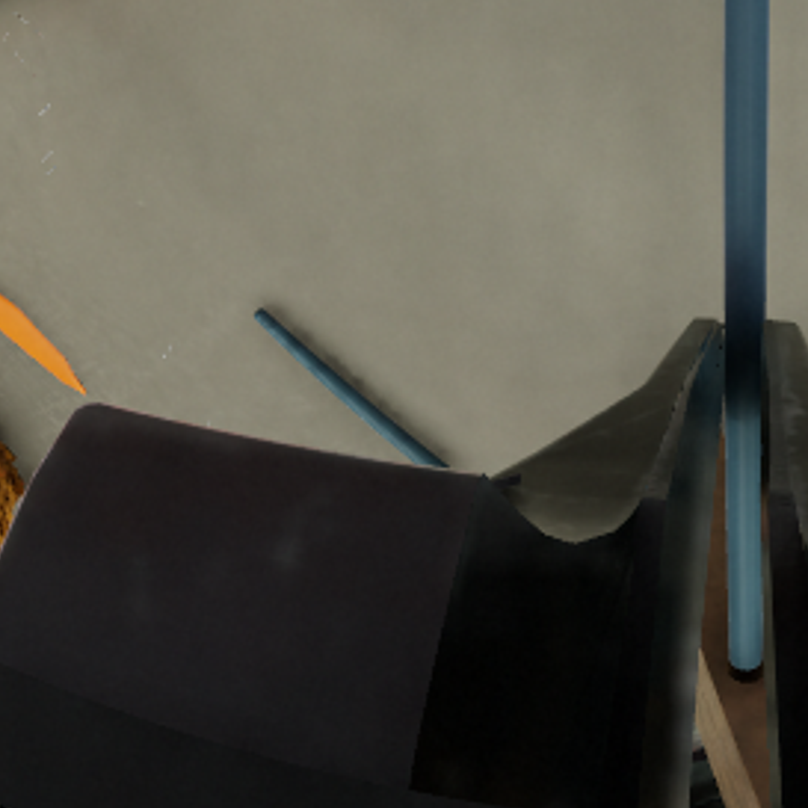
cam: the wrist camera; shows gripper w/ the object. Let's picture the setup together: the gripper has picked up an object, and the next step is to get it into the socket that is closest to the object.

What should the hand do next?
It's lined up and straight, so slide it straight in.
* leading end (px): (745, 659)
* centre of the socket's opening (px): (746, 666)
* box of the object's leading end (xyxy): [729, 647, 762, 672]
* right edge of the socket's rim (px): (767, 667)
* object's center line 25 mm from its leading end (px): (745, 587)
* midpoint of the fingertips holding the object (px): (745, 316)
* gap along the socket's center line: 3 mm
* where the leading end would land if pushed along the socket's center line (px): (745, 666)
